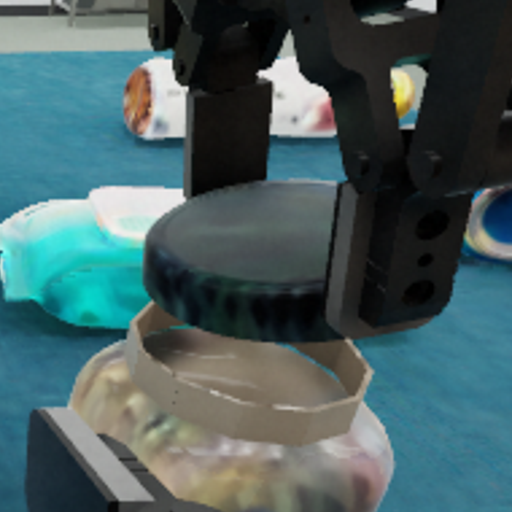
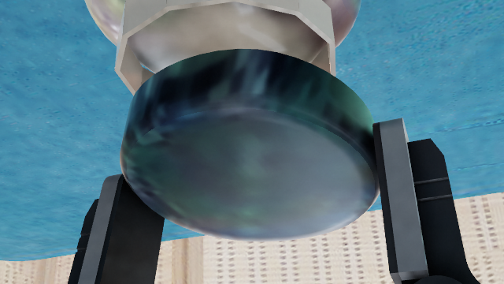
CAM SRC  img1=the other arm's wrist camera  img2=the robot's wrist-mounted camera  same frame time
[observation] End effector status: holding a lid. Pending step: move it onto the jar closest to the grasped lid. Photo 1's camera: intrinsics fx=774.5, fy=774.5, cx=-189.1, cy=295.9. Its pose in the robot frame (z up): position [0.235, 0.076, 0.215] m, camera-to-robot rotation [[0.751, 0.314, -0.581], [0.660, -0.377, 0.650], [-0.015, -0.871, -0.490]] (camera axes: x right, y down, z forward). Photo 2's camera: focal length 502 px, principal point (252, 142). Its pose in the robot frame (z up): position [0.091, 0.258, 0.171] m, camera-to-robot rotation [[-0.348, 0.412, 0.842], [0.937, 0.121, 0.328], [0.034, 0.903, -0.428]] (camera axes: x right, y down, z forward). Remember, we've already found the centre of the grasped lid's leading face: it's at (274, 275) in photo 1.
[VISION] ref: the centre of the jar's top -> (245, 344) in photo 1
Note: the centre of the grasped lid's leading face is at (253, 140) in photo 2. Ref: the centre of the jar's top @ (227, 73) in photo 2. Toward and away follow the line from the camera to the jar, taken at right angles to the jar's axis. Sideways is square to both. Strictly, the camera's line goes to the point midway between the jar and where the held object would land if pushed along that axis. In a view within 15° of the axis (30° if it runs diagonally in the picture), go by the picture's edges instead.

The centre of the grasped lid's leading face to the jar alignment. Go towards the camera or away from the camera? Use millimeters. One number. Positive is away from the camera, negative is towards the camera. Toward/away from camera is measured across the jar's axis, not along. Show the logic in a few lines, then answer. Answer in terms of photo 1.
Photo 1: leading end at (274, 275), jar at (245, 344)
Photo 2: leading end at (253, 140), jar at (227, 73)
Let g be the gap along the axis, d the offset away from photo 1's camera, and s the offset to the right in photo 1
s ≈ 1.5 mm
In photo 1 it looks 20.6 mm out along the axis: 0.88 g + 0.48 d = 20.6
In photo 2 it looks 6.7 mm across the axis (right is positive): 0.98 d - 0.18 s = 6.7
Solving: g = 19.5 mm, d = 7.1 mm
Answer: -7.1
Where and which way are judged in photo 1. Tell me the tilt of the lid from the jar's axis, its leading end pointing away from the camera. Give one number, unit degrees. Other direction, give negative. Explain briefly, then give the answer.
Leading end at (274, 275)
10 mm back along its center line: (277, 243)
If it were straight, that would be at (284, 242)
The difference has a component of 1.6 px towards the camera
At about 1.41 px/mm, that's 1.6 / 1.41 = 1.1 mm
Its rear end leans asin(1.1 / 10) = 6° that way, so its leading end points away from the camera
Answer: 6
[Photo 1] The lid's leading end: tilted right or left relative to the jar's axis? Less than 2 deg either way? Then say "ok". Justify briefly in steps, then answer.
Leading end at (274, 275)
10 mm back along its center line: (277, 243)
If it were straight, that would be at (284, 242)
The difference has a component of 6.6 px left
At about 4.24 px/mm, that's 6.6 / 4.24 = 1.6 mm
Its rear end leans asin(1.6 / 10) = 9° that way, so its leading end points right
Answer: right
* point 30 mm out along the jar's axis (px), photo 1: (275, 249)
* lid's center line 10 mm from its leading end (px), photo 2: (252, 172)
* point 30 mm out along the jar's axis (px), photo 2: (229, 173)
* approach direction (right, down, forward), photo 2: [-0.03, -0.90, 0.43]
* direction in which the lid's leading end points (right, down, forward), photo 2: [0.04, -0.81, 0.58]
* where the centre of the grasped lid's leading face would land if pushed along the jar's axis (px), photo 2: (251, 78)
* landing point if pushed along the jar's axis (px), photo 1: (255, 335)
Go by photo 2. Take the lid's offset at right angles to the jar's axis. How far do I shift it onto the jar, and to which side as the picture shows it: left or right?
6.6 mm to the left
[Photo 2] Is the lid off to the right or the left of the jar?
It's off to the right.
